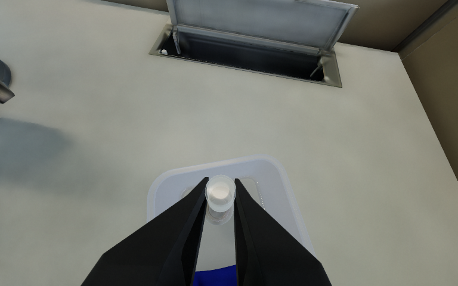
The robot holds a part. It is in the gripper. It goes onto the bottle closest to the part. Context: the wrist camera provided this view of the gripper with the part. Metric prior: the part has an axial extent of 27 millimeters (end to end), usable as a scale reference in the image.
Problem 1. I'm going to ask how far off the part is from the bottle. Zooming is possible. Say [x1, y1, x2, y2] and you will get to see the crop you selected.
[170, 150, 270, 250]
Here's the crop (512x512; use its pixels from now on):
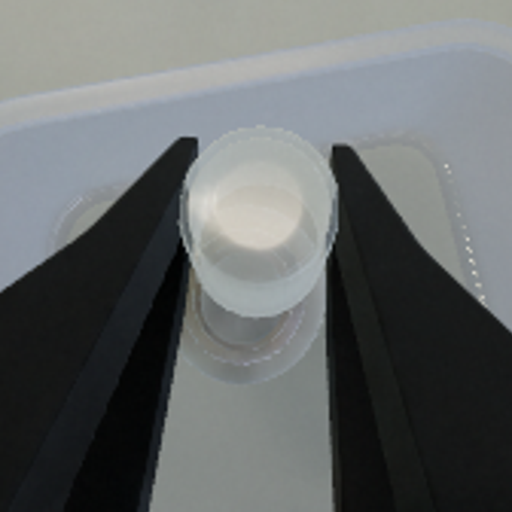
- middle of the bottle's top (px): (242, 297)
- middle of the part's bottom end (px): (259, 244)
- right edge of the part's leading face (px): (325, 244)
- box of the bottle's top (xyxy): [200, 252, 284, 344]
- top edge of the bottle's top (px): (244, 251)
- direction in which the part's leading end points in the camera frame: [-0.05, 0.54, 0.84]
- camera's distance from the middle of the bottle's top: 12.9 cm
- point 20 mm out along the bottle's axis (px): (241, 302)

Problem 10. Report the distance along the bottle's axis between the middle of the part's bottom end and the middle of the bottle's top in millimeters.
Can't tell exactly from nearly end-on: probably 0 to 6 mm. A look from the side would help.
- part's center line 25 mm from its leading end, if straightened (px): (261, 237)
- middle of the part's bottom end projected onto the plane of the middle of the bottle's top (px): (259, 245)

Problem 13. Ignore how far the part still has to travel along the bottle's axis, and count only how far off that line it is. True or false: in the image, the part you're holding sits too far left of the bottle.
False

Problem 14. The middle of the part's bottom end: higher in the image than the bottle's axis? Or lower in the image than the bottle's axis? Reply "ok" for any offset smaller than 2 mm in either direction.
higher

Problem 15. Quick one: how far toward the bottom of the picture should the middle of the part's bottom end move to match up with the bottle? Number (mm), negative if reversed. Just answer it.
7.9

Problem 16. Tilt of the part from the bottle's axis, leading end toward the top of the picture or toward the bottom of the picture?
down
